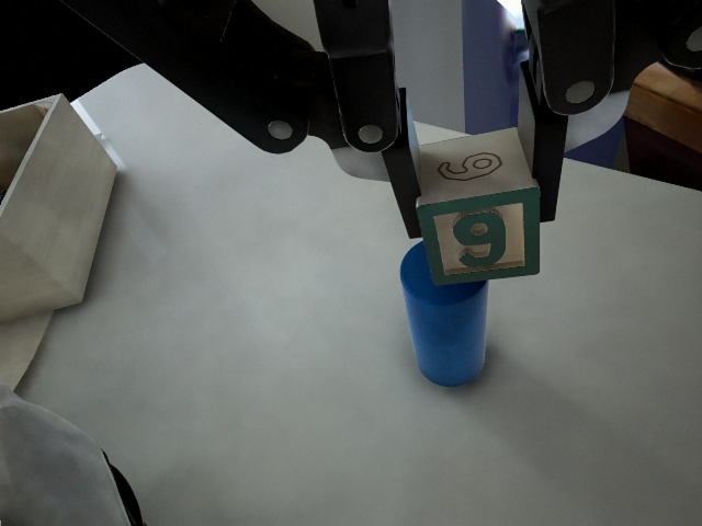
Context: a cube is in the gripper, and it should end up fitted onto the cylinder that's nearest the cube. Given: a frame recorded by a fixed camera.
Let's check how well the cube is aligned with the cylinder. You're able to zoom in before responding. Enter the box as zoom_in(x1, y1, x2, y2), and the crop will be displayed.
zoom_in(320, 70, 620, 370)
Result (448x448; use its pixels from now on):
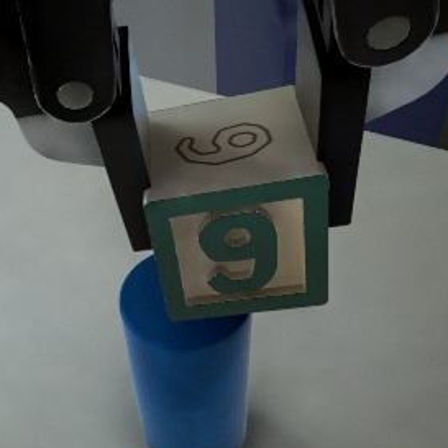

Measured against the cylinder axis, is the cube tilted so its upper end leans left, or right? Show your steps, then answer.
Lower end at [238, 262]
30 mm back along its center line: [225, 140]
If it were straight, that would be at [242, 149]
The difference has a component of 16.6 px left
At about 5.86 px/mm, that's 16.6 / 5.86 = 2.8 mm
Its upper end leans asin(2.8 / 30) = 5° that way, so its lower end points right
Answer: Left

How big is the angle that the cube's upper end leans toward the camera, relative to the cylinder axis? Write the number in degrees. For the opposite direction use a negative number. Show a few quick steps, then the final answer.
If it were straight, the cube would be seen about 41° from end-on
It's seen about 47° from end-on
Its upper end leans 47 - 41 = 6° away from the camera, so its lower end points toward the camera
Answer: -6

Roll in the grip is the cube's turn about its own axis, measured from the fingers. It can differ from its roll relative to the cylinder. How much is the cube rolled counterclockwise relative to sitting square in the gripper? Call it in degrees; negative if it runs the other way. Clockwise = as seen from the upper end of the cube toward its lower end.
0

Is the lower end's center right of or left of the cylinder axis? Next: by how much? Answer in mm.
Right, 11.4 mm

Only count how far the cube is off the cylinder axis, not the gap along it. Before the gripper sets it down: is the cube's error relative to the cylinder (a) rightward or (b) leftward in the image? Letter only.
a

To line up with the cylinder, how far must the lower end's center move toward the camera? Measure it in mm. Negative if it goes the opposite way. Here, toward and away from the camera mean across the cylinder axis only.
3.2

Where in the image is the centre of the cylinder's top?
[184, 292]

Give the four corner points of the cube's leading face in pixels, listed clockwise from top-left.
[165, 227], [301, 207], [328, 305], [169, 322]

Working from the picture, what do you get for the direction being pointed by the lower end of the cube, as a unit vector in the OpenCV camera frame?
[0.27, 0.71, 0.66]

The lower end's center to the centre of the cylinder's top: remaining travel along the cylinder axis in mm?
6.1 mm

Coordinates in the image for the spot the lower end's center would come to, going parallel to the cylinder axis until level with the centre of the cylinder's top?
[238, 280]

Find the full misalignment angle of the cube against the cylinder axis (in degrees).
8°
